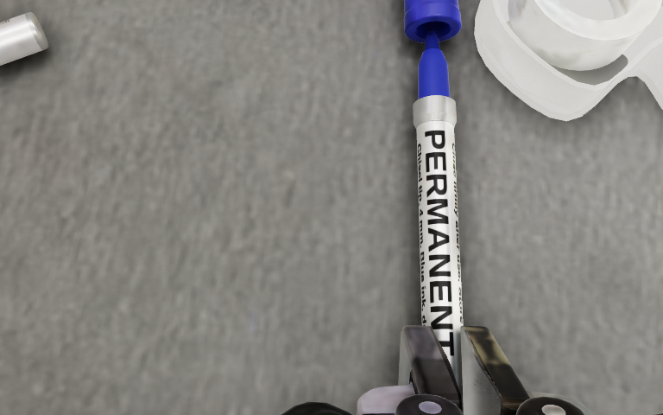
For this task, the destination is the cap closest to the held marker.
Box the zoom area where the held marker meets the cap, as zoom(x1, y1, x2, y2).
zoom(360, 0, 510, 150)
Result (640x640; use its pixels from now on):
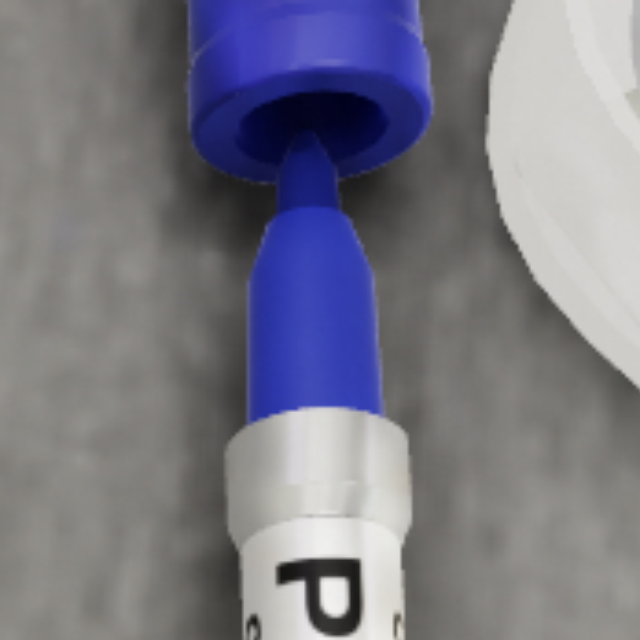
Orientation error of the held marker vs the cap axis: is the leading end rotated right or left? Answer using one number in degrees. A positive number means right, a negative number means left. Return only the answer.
2
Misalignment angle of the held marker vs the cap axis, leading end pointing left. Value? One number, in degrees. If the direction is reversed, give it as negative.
-2
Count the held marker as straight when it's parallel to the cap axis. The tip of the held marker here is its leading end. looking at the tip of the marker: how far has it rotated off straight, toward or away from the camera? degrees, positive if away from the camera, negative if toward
+5°
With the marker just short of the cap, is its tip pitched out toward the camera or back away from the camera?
Back away from the camera
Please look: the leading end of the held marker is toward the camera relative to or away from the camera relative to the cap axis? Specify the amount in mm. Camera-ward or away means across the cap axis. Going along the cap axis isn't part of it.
0.2 mm toward
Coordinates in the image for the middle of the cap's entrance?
[310, 130]
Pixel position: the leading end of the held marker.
[305, 136]
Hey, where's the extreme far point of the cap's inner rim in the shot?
[313, 164]
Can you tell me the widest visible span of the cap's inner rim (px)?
145
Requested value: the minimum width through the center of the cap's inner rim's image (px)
70
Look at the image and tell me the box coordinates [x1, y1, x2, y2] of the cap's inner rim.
[238, 93, 383, 164]
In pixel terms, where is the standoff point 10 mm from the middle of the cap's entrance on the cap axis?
[320, 269]
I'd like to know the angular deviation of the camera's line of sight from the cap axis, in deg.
62
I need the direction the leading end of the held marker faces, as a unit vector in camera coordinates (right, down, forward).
[0.01, -0.95, 0.32]
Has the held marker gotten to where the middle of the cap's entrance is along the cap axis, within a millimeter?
yes
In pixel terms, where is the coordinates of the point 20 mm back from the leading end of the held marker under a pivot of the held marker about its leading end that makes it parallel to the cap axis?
[325, 418]
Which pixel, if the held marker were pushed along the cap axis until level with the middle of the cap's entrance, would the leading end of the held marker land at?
[304, 129]
